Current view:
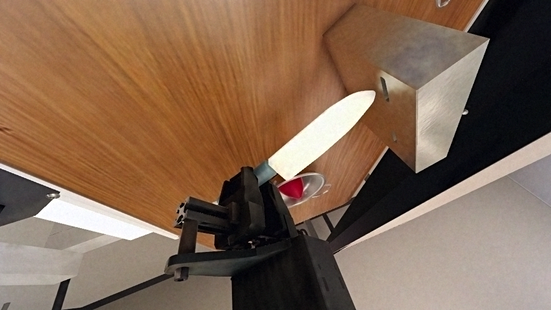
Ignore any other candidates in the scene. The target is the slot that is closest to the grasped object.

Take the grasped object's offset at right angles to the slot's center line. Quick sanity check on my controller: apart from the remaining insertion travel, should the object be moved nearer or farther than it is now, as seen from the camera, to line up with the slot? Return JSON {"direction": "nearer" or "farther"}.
{"direction": "nearer"}

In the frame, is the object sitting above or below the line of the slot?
Above

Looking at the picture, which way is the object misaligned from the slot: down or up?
Up

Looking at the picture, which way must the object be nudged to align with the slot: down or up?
Down
